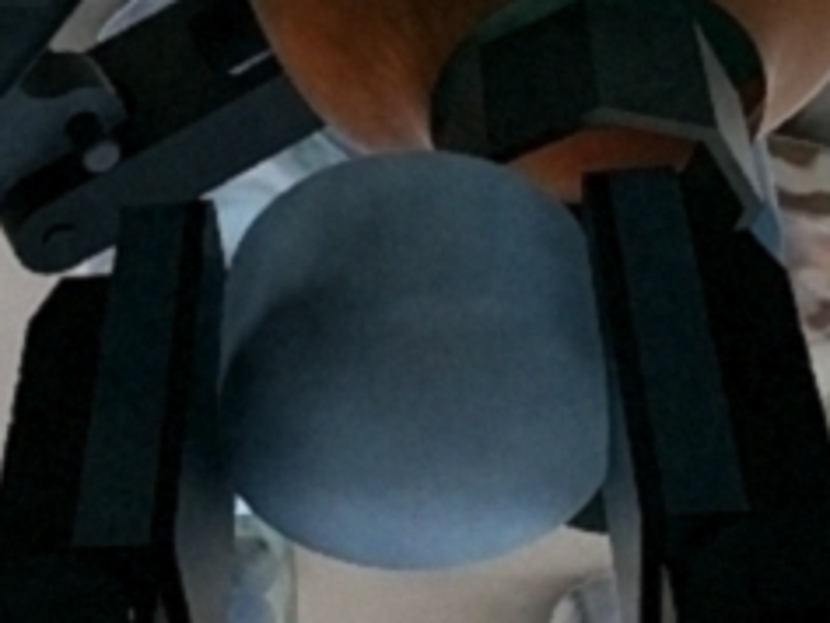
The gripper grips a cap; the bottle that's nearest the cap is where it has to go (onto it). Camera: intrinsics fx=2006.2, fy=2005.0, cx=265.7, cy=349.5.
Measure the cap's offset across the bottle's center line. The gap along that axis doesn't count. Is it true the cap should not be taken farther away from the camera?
Yes
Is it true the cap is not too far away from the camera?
No
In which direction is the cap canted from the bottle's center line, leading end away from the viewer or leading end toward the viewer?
away
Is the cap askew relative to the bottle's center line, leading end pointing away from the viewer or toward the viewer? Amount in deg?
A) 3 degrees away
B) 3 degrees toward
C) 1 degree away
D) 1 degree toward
A
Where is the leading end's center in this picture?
(411, 291)
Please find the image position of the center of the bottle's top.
(607, 224)
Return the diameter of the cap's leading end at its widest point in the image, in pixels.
374
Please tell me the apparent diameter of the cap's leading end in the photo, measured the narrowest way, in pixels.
276
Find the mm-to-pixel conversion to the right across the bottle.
12.8
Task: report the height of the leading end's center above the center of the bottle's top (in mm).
4
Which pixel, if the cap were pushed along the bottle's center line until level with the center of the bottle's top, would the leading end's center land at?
(409, 259)
